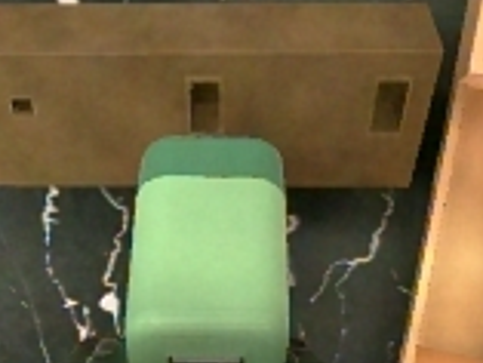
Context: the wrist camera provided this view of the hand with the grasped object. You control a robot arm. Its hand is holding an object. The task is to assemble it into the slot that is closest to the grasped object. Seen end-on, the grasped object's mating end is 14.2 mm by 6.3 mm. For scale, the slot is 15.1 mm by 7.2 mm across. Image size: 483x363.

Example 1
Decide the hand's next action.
Move the object 2.2 mm left. Then push it straight in.
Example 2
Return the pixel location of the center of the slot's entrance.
(204, 107)
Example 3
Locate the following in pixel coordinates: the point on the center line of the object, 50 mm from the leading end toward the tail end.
(207, 341)
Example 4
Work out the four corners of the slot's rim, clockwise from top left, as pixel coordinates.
(189, 81), (219, 81), (219, 131), (191, 131)
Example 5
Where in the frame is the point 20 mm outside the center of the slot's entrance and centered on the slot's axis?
(202, 162)
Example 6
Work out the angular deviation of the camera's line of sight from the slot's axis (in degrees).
38°
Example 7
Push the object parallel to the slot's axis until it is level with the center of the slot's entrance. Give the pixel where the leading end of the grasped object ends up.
(213, 106)
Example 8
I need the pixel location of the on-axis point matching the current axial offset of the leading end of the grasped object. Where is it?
(203, 157)
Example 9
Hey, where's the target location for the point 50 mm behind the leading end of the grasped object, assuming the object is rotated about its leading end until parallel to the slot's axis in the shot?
(208, 344)
